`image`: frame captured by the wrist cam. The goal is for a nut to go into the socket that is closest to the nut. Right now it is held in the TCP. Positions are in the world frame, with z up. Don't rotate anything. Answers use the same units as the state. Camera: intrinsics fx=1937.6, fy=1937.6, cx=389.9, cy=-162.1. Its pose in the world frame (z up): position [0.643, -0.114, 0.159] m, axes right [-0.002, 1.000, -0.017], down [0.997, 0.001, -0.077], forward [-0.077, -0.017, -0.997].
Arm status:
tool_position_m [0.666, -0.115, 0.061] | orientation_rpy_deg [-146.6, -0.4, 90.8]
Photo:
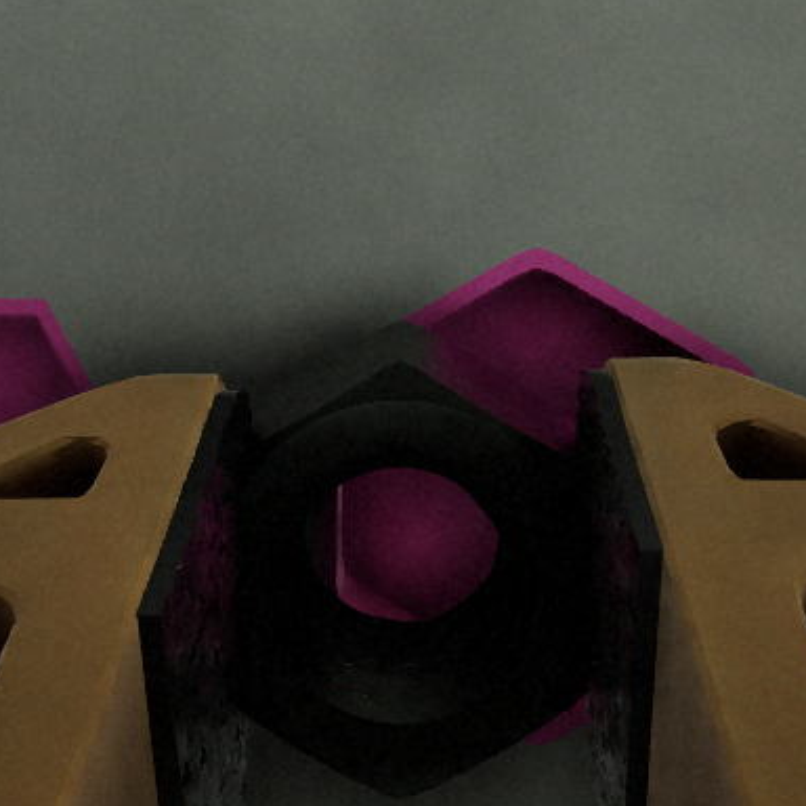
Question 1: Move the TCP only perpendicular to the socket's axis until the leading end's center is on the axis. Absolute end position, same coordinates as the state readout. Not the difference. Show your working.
Now at [0.666, -0.115, 0.061]
Move by [0.000, 0.007, 0.000]
x: 0.666 + 0.000 = 0.666
y: -0.115 + 0.007 = -0.108
z: 0.061 + 0.000 = 0.061
Final answer: [0.666, -0.108, 0.061]
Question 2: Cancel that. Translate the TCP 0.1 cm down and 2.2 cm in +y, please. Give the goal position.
[0.666, -0.093, 0.060]
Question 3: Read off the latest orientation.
[-146.6, -0.4, 90.8]
